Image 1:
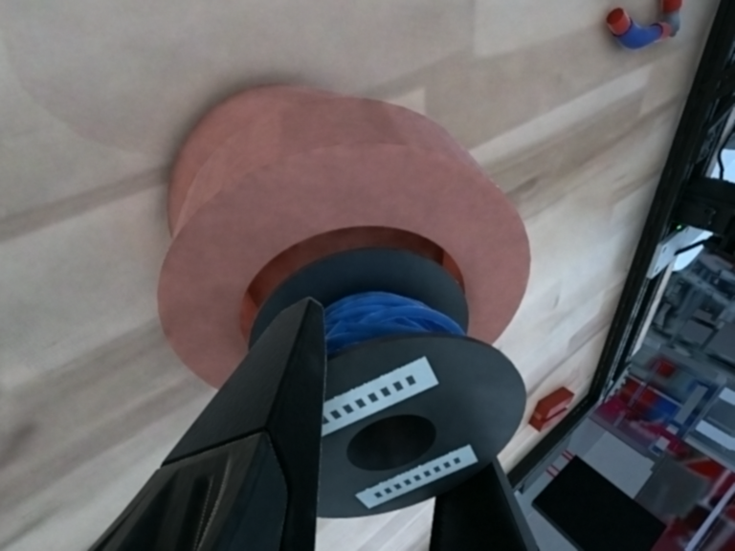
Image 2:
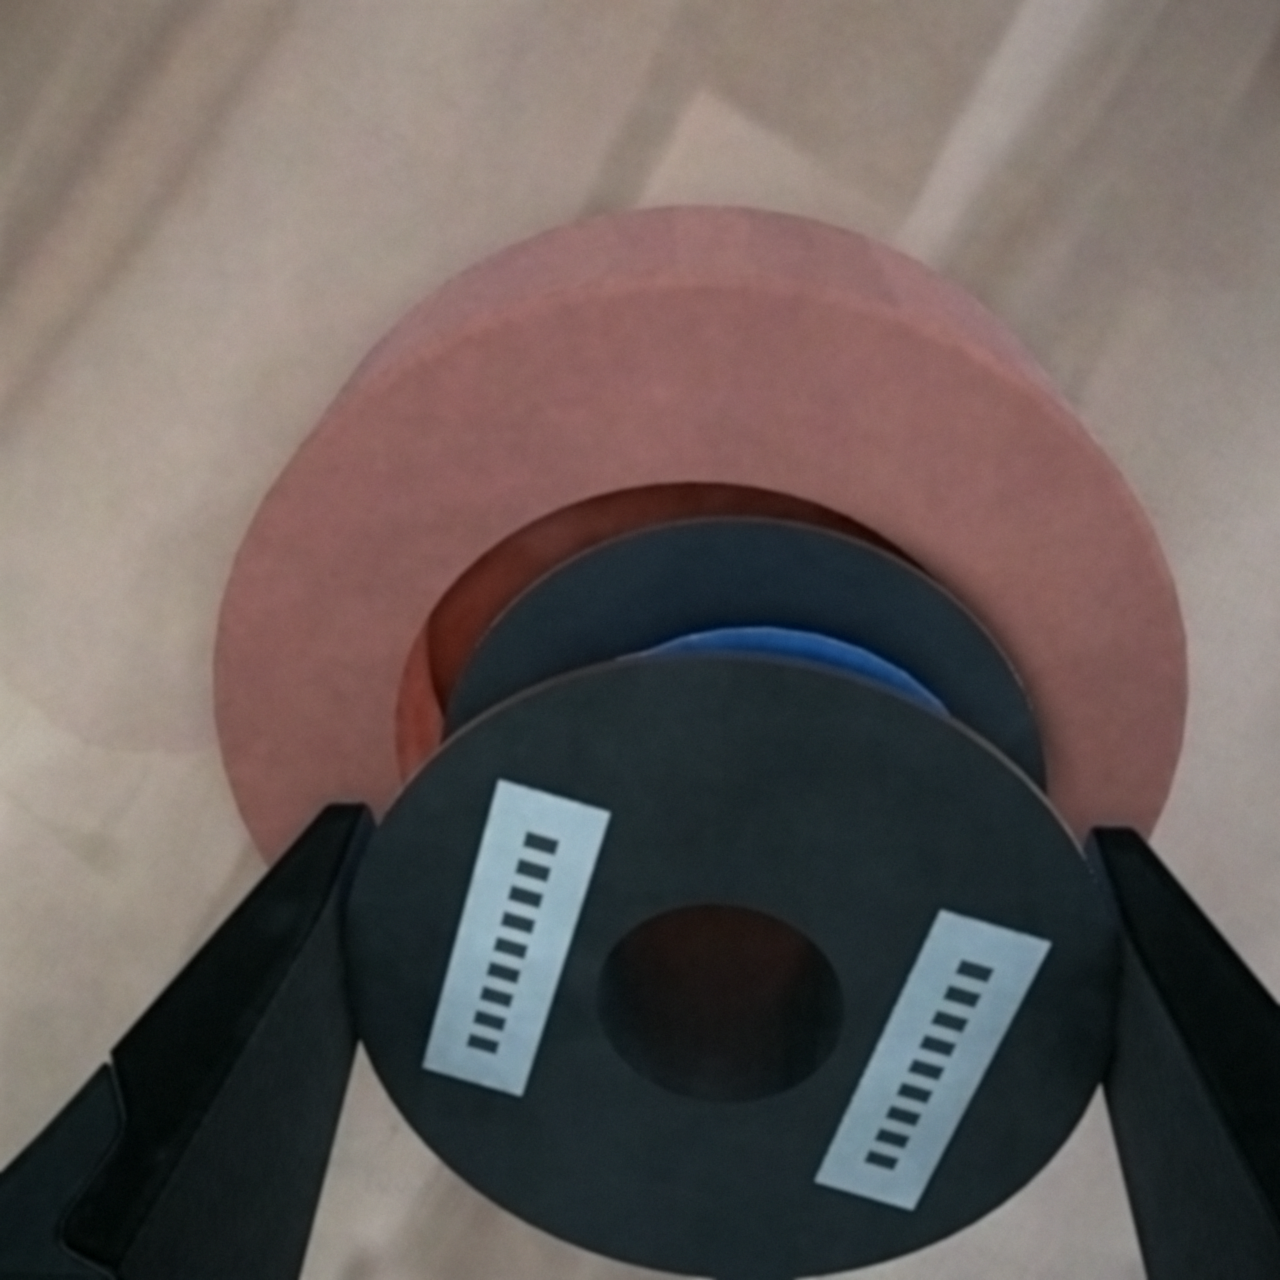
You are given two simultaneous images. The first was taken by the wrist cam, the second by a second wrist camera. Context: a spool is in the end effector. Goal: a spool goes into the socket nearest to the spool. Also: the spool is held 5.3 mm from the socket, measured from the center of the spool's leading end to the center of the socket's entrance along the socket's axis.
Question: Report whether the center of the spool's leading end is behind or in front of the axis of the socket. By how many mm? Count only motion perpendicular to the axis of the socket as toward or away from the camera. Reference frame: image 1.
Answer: 5.5 mm behind

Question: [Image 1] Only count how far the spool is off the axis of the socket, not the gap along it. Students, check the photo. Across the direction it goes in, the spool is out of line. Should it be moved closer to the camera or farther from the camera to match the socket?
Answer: Closer
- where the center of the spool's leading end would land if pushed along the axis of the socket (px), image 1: (360, 329)
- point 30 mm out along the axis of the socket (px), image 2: (693, 931)

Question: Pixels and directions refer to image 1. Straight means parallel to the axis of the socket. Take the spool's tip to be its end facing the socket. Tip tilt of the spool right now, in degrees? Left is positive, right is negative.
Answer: +3°

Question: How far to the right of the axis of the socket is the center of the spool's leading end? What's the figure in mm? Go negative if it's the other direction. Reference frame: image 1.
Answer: 0.5

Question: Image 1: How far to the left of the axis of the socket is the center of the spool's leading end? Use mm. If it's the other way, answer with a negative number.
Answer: -0.5

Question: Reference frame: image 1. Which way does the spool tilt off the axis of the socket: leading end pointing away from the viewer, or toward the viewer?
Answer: away
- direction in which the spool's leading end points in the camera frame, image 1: [-0.21, -0.55, 0.81]
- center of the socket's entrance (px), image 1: (356, 319)
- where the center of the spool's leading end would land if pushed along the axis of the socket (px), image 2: (733, 775)
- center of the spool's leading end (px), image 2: (734, 801)
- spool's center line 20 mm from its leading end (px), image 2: (727, 901)
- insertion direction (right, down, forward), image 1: [-0.17, -0.65, 0.74]
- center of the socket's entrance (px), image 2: (693, 758)
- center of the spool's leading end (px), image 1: (363, 342)
